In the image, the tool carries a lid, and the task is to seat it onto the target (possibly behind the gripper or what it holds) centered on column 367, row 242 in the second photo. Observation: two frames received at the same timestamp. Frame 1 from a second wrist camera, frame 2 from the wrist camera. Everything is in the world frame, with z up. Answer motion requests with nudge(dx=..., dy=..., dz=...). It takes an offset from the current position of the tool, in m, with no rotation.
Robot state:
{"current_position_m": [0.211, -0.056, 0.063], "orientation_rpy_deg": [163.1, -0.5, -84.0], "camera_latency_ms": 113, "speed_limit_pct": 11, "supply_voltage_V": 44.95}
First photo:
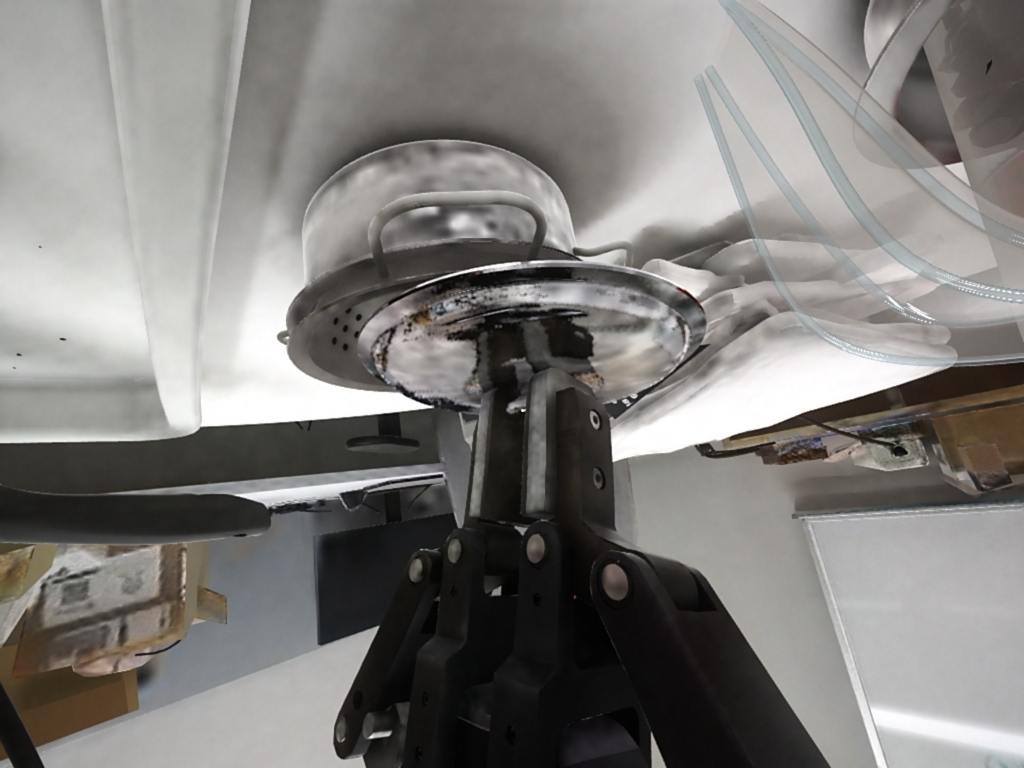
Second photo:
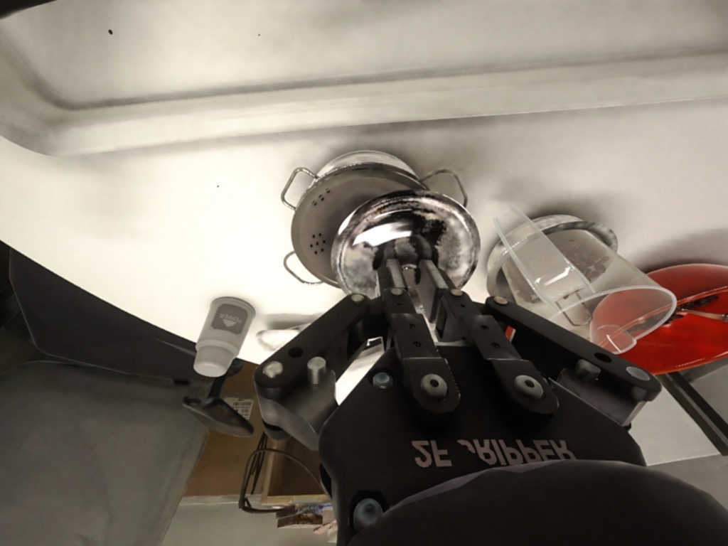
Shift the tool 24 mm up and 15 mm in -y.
nudge(dx=0.000, dy=-0.015, dz=0.024)
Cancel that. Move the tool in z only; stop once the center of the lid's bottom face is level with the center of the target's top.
nudge(dx=0.000, dy=0.000, dz=-0.010)
